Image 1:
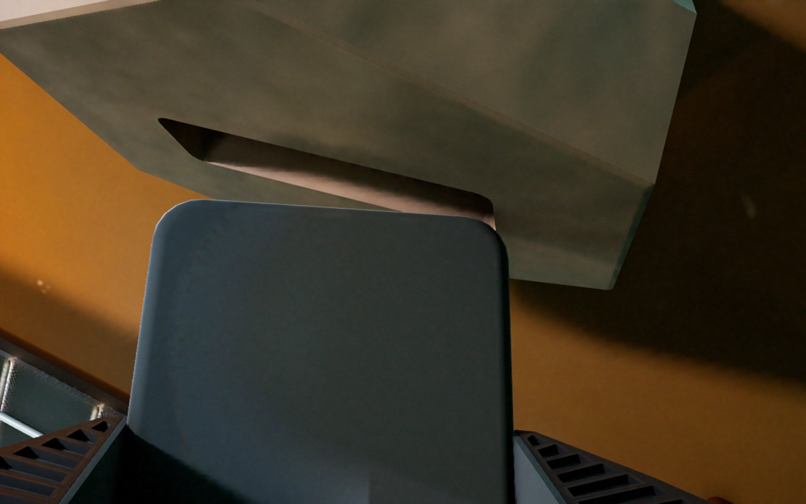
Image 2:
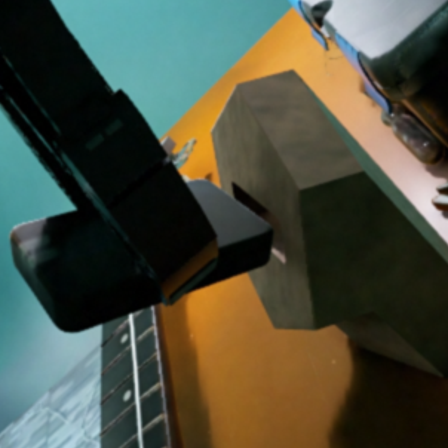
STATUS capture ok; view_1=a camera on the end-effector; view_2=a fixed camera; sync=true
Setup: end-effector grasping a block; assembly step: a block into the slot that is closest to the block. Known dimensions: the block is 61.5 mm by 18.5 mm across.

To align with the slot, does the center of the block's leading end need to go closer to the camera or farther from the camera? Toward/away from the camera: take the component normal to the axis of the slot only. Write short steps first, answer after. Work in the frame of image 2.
Image 2: leading end at (239, 216), slot at (256, 219)
Image 1: leading end at (334, 223), slot at (328, 176)
Let g be the gap along the axis, d the offset away from image 2's camera, and s the offset downward in image 2
s ≈ -3.6 mm
In image 2 it looks 7.6 mm out along the axis: 0.96 g + 0.28 d = 7.6
In image 1 it looks 3.8 mm across the axis (right is positive): -0.74 d + 0.68 s = 3.8
Solving: g = 10.4 mm, d = -8.4 mm
So: farther

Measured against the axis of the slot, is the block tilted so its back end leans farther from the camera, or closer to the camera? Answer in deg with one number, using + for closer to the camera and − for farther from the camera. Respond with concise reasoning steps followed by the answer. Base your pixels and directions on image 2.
If it were straight, the block would be seen about 75° from end-on
It's seen about 57° from end-on
Its back end leans 75 - 57 = 18° closer to the camera, so its leading end points farther from the camera
So: 18

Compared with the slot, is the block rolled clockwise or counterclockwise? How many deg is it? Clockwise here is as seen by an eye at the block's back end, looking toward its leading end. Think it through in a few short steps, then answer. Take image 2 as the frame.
Across its leading end, its midline runs from (237, 232) to (240, 201)
Matched to the slot, that would run from (239, 233) to (238, 199)
So it's rolled about 13° clockwise
So: 13° clockwise

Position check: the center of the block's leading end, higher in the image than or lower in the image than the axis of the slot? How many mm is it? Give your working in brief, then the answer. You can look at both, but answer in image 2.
Leading end at (239, 216), slot at (256, 219)
Gap along the axis ≈ 10.5 mm
Pushed straight in, it lands at (259, 211)
Its miss has a component of 7.2 px up in the image
Scale that way ≈ 2.02 px/mm
Offset = 7.2 / 2.02 = 3.6 mm
So: 3.6 mm higher
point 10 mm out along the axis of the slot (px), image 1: (312, 224)
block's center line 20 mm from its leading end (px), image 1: (328, 328)
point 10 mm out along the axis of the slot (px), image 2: (237, 224)
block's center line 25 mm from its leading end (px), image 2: (196, 230)
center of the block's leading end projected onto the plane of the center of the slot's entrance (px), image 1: (351, 171)

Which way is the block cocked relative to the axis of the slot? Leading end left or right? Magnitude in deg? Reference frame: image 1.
14° left

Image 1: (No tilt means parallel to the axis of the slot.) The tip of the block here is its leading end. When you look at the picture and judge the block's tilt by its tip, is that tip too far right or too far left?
The tip is too far left.

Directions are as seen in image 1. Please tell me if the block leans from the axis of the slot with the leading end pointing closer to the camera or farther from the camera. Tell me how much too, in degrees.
12° farther

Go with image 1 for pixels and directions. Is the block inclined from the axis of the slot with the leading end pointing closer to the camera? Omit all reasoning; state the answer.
no

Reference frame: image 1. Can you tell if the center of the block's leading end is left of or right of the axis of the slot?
right

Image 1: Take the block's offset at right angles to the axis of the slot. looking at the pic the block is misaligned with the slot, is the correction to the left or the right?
to the left

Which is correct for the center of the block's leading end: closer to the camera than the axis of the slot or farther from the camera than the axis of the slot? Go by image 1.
closer
